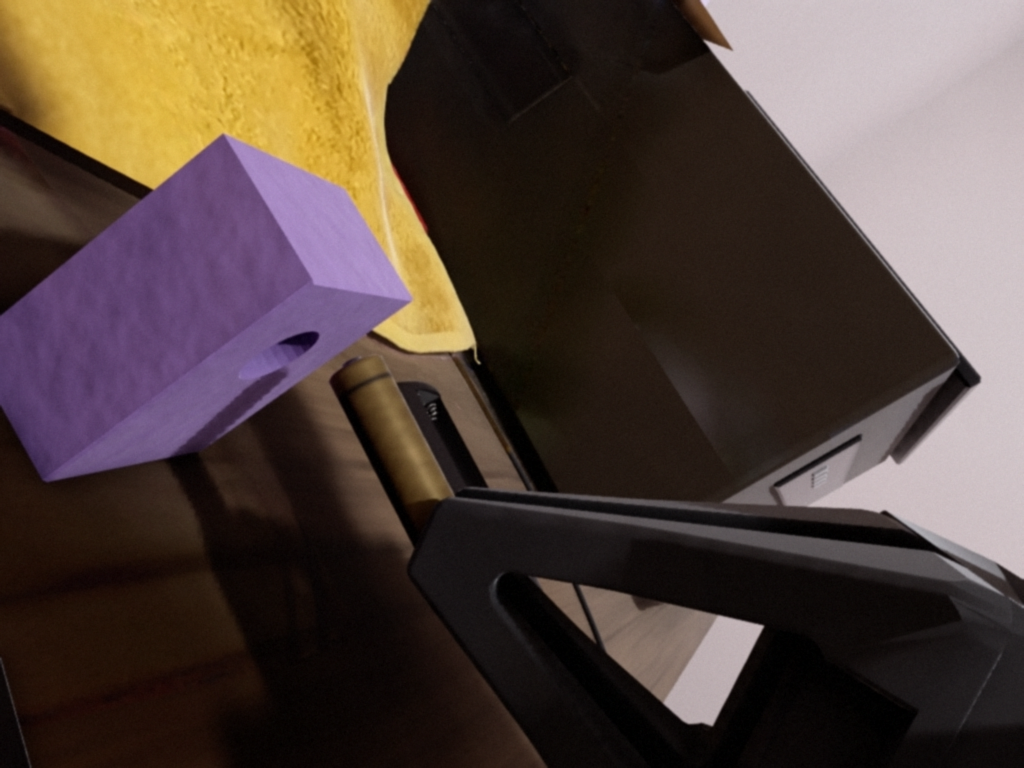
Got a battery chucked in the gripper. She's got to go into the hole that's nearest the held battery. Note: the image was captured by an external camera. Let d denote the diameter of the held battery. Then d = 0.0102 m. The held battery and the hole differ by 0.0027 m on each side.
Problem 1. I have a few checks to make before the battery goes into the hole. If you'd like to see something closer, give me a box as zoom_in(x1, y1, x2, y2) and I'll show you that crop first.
zoom_in(110, 140, 520, 550)
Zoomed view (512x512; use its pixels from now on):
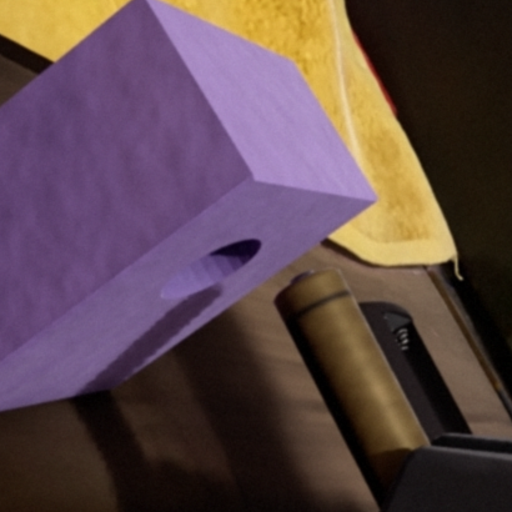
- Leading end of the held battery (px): (301, 276)
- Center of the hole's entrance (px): (212, 269)
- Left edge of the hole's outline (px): (161, 297)
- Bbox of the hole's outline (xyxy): [160, 238, 261, 298]
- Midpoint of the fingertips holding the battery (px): (404, 483)
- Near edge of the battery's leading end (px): (298, 269)
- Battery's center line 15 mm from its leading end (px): (349, 369)
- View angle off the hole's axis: 75°
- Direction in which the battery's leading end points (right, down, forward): [-0.47, -0.88, 0.08]
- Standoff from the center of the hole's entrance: 7.6 mm
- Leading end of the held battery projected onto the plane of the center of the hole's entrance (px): (274, 231)
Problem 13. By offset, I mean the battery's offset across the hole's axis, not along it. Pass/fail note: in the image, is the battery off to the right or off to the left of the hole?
Off to the right
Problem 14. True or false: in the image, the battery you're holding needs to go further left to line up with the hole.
True
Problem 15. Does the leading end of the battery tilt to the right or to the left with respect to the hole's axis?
Right
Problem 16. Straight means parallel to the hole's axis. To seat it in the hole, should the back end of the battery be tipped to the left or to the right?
right
